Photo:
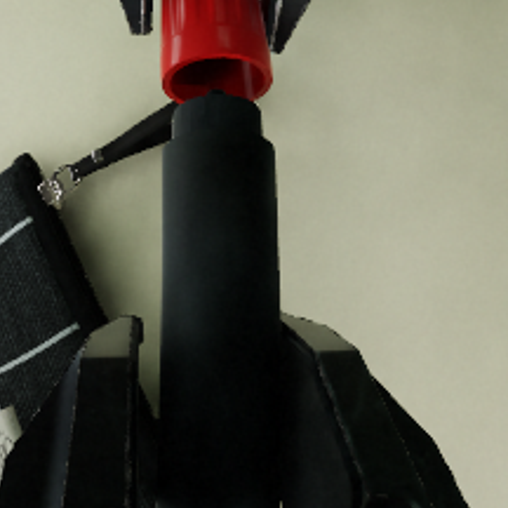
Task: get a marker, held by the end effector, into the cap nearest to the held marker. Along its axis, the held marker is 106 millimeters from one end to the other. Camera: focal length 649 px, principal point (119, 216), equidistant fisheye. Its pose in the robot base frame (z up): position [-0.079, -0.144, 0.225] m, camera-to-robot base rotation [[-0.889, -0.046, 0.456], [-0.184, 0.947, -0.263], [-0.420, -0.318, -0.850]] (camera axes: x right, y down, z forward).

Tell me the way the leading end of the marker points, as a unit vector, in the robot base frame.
[0.16, -0.99, 0.01]
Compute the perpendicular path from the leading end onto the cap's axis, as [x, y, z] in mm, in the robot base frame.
[-0.7, -0.1, 1.5]
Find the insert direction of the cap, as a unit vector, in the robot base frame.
[0.19, -0.98, 0.02]
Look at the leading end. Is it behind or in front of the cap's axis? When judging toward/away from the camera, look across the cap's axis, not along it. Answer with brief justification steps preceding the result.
Leading end at (216, 90), cap at (217, 83)
Gap along the axis ≈ 0.4 mm
Pushed straight in, it lands at (216, 88)
Its miss has a component of 4.8 px away from the viewer
Scale that way ≈ 2.91 px/mm
Offset = 4.8 / 2.91 = 1.6 mm
So: behind
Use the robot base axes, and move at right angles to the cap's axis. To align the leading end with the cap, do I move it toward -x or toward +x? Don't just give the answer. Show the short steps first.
Move to the right ≈ 0.3 mm, along [-0.95, -0.19, -0.26]
Move away from the viewer ≈ -1.7 mm, along [0.26, 0.03, -0.97]
x: 0.3 × -0.95 + -1.7 × 0.26 = -0.7 mm
So: -x
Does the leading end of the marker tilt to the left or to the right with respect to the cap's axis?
right
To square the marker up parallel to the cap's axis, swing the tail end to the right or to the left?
right
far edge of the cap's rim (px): (219, 106)
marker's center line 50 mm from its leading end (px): (220, 383)
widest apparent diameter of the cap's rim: 96 px
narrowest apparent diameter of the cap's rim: 49 px
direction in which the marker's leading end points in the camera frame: [0.03, -0.95, 0.32]
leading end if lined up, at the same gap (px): (217, 85)
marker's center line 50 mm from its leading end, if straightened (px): (230, 383)
